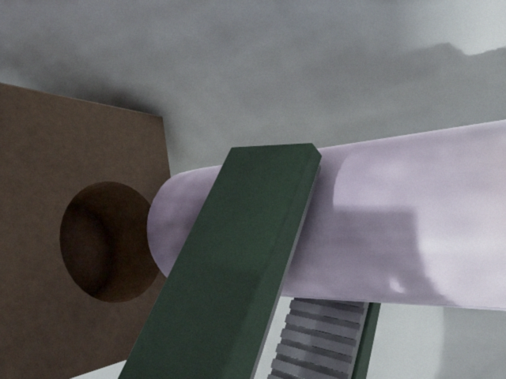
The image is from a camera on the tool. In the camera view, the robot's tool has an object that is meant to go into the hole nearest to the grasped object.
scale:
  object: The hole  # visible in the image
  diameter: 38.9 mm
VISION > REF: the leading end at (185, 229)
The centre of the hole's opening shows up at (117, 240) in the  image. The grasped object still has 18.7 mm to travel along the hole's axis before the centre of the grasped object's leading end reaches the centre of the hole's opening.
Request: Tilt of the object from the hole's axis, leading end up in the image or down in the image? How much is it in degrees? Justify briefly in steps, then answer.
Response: Leading end at (185, 229)
50 mm back along its center line: (328, 222)
If it were straight, that would be at (323, 195)
The difference has a component of 27.3 px down in the image
At about 3.93 px/mm, that's 27.3 / 3.93 = 6.9 mm
Its rear end leans asin(6.9 / 50) = 8° that way, so its leading end points up in the image
Final answer: up, 8°
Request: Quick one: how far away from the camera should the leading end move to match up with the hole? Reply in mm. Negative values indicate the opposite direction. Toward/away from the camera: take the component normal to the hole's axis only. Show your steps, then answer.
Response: Leading end at (185, 229), hole at (117, 240)
Gap along the axis ≈ 18.7 mm
Pushed straight in, it lands at (147, 238)
Its miss has a component of 30.2 px away from the camera
Scale that way ≈ 2.44 px/mm
Offset = 30.2 / 2.44 = 12.4 mm
Final answer: -12.4
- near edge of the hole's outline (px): (61, 253)
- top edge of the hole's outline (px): (103, 181)
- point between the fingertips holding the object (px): (316, 209)
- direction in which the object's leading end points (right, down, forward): [-0.81, 0.08, 0.58]
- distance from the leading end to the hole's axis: 12.5 mm
